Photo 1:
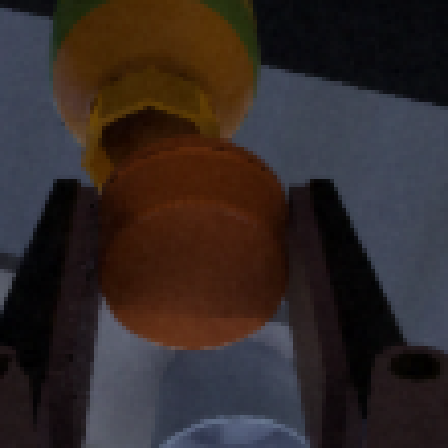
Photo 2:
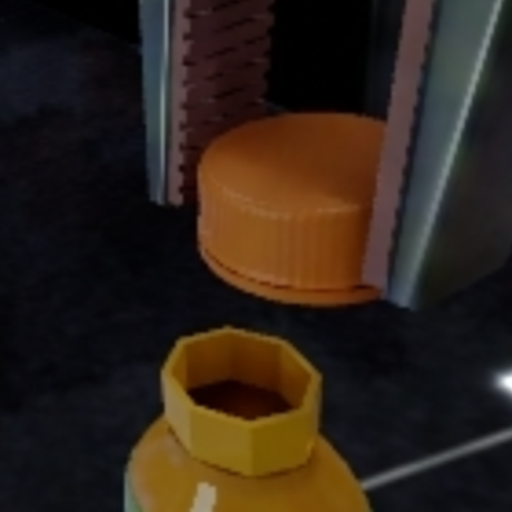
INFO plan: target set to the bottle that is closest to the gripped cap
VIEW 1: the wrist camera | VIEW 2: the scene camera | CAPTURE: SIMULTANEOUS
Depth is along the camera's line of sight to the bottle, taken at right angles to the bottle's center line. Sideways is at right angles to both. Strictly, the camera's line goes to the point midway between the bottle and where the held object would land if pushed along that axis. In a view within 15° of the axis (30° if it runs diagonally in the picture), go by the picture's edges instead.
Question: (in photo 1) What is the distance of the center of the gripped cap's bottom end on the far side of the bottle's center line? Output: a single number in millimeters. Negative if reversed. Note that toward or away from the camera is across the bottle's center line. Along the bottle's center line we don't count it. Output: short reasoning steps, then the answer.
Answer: Photo 1: leading end at [192, 217], bottle at [151, 161]
Photo 2: leading end at [306, 240], bottle at [238, 373]
Let g be the gap along the axis, d the offset away from photo 1's camera, and s the offset to the right in photo 1
s ≈ 7.2 mm
In photo 1 it looks 9.2 mm out along the axis: 0.49 g + 0.87 d - 0.03 s = 9.2
In photo 2 it looks 23.5 mm out along the axis: 0.71 g - 0.55 d - 0.45 s = 23.5
Solving: g = 32.1 mm, d = -7.2 mm
Answer: -7.2

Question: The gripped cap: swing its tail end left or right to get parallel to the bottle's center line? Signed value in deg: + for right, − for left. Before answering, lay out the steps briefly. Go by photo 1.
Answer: Leading end at [192, 217]
10 mm back along its center line: [193, 254]
If it were straight, that would be at [193, 250]
The difference has a component of 0.2 px left
At about 6.26 px/mm, that's 0.2 / 6.26 = 0.0 mm
Its tail end leans asin(0.0 / 10) = 0° that way
Answer: 0

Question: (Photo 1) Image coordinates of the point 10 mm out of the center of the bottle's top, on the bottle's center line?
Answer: [151, 188]

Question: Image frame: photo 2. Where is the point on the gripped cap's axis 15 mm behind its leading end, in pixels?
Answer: [305, 168]

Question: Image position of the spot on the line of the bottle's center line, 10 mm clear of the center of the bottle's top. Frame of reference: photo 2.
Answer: [237, 335]

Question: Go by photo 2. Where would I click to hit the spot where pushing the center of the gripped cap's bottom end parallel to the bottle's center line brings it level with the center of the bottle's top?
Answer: [301, 375]

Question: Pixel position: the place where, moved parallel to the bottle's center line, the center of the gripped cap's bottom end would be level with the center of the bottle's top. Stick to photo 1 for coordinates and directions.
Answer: [188, 127]
